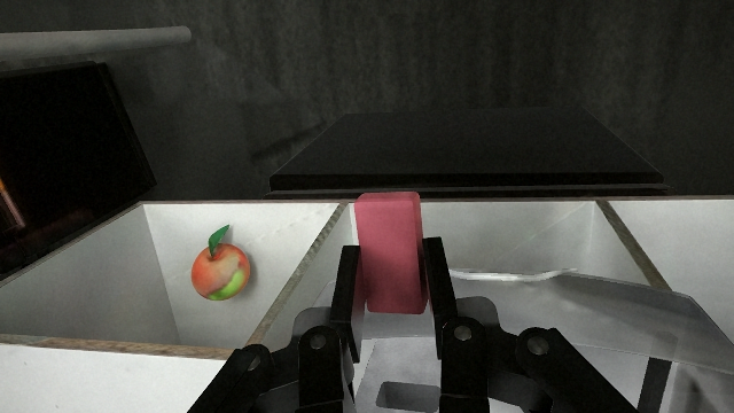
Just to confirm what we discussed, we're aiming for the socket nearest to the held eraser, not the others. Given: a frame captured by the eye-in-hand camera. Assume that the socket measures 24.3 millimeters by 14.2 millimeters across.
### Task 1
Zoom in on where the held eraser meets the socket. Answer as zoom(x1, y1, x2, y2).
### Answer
zoom(190, 73, 530, 413)
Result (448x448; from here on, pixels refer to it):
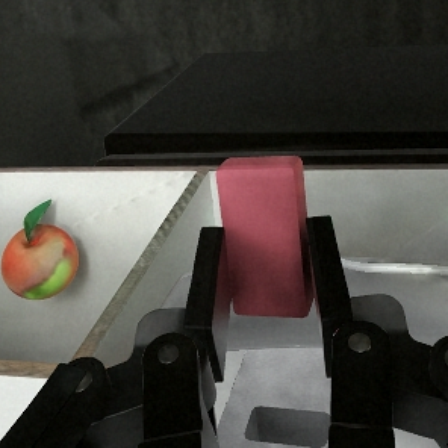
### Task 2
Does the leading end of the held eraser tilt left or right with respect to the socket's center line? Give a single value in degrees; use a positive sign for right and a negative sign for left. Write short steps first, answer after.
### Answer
Leading end at (274, 308)
30 mm back along its center line: (263, 210)
If it were straight, that would be at (264, 213)
The difference has a component of 0.4 px left
At about 3.71 px/mm, that's 0.4 / 3.71 = 0.1 mm
Its rear end leans asin(0.1 / 30) = 0° that way
=> 0
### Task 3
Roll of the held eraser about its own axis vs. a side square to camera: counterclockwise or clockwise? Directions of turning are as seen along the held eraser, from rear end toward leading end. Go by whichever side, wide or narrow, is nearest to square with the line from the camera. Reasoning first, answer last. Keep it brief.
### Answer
Across its leading end, its midline runs from (238, 307) to (311, 310)
Square to the camera, that would run from (236, 312) to (312, 305)
So it's rolled about 16° clockwise
=> clockwise
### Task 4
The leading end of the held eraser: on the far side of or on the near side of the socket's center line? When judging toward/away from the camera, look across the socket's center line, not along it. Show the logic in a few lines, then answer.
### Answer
Leading end at (274, 308), socket at (287, 426)
Gap along the axis ≈ 36.5 mm
Pushed straight in, it lands at (285, 410)
Its miss has a component of 16.0 px to the far side
Scale that way ≈ 2.41 px/mm
Offset = 16.0 / 2.41 = 6.6 mm
=> far side
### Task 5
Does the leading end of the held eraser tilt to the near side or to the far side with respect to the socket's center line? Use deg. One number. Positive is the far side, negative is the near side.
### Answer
-4
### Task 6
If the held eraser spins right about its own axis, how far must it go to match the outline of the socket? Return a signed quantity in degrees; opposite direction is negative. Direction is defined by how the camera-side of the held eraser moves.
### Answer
1
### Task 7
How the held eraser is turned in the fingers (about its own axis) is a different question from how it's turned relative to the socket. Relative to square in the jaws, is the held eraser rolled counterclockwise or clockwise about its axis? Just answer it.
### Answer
clockwise
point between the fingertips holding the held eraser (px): (268, 243)
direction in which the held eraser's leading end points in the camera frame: [0.12, 0.95, 0.29]
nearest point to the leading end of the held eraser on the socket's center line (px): (277, 322)
